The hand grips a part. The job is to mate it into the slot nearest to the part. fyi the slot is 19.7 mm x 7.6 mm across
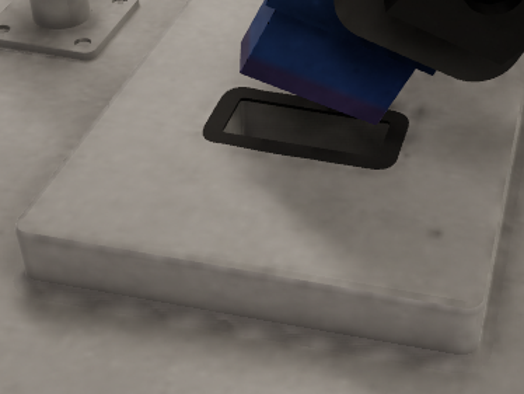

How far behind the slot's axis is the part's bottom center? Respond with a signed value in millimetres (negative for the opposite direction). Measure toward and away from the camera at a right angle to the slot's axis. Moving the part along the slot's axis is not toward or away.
0.3

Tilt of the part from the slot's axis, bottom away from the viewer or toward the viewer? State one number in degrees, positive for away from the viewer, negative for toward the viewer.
-1

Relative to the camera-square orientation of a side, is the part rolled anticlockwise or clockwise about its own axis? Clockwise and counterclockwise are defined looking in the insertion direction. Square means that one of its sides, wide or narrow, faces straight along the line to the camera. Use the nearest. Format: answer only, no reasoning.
Anticlockwise

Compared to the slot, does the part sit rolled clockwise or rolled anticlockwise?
Anticlockwise

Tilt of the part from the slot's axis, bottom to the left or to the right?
Left

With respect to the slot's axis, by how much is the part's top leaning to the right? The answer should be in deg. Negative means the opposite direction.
27
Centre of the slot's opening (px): (307, 126)
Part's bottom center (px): (309, 85)
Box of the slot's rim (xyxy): [219, 96, 391, 158]
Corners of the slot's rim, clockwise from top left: (240, 96), (391, 121), (378, 158), (219, 131)
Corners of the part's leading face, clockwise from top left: (239, 42), (371, 94), (376, 126), (239, 74)
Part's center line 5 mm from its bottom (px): (328, 54)
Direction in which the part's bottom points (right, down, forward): [-0.54, 0.72, 0.44]
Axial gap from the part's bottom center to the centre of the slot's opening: 6.1 mm
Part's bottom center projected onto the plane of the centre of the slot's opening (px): (309, 124)
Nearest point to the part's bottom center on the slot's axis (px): (307, 86)
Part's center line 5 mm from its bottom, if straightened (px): (308, 50)
